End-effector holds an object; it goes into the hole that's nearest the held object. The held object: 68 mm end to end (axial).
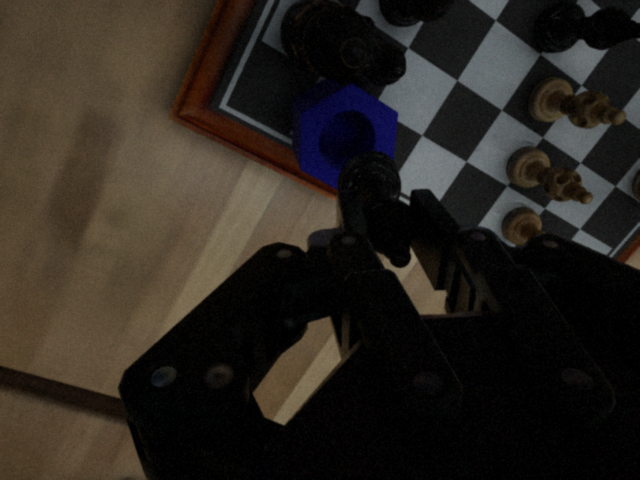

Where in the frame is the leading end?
(369, 182)

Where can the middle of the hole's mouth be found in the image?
(348, 141)

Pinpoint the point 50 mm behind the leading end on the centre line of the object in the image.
(390, 233)

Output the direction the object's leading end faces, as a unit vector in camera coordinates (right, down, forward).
[-0.05, -0.48, 0.88]

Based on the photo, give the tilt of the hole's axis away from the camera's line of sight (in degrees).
18 degrees

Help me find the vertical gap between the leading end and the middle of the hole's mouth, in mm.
45 mm

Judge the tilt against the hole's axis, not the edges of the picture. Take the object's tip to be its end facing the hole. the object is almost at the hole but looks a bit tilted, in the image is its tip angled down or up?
its tip is angled up.

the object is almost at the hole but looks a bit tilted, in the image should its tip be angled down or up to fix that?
its tip should be angled down.

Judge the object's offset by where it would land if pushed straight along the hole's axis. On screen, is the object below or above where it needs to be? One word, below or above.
below
